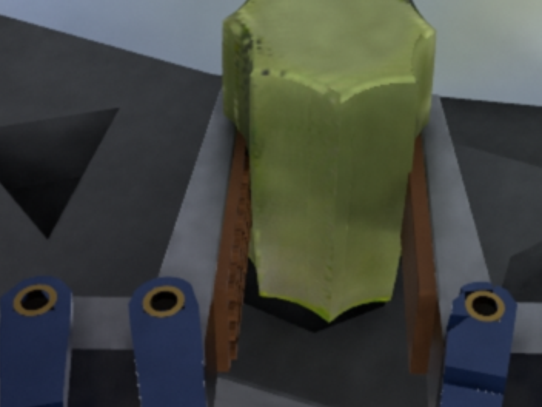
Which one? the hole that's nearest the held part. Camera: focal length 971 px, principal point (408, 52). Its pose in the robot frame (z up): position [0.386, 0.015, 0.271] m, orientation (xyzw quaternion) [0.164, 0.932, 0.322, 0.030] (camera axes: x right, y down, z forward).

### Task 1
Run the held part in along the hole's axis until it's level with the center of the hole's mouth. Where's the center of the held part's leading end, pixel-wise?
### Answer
(326, 254)
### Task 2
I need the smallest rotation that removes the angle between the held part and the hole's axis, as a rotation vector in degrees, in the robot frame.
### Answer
[-9, 4, -1]
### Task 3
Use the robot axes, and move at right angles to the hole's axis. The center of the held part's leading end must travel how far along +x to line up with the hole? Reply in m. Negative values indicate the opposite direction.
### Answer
0.0025
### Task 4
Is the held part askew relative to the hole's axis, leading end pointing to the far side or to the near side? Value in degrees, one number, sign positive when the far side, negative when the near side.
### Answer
-9
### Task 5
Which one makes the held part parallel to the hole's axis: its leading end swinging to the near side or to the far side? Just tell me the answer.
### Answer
far side
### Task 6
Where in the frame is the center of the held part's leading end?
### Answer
(326, 248)
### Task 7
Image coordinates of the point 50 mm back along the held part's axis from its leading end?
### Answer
(332, 97)
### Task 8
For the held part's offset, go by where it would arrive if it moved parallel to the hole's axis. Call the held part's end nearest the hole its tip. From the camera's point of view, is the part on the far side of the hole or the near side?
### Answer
The near side
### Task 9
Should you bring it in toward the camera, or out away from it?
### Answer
Out away from it
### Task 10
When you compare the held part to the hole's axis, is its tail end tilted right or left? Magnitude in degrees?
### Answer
left, 1°
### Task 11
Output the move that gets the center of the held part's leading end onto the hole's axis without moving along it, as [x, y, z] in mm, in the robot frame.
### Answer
[2.5, -2.4, -4.2]
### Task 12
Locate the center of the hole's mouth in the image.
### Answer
(312, 236)
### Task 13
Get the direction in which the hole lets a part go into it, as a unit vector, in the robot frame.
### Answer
[0.39, 0.88, -0.27]
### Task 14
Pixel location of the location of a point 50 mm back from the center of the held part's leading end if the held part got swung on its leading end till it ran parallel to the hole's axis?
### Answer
(335, 131)
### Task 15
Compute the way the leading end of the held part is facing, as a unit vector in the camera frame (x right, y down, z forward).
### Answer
[-0.08, 0.72, 0.69]
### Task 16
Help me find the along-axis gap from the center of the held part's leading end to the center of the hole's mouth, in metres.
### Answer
0.0033 m
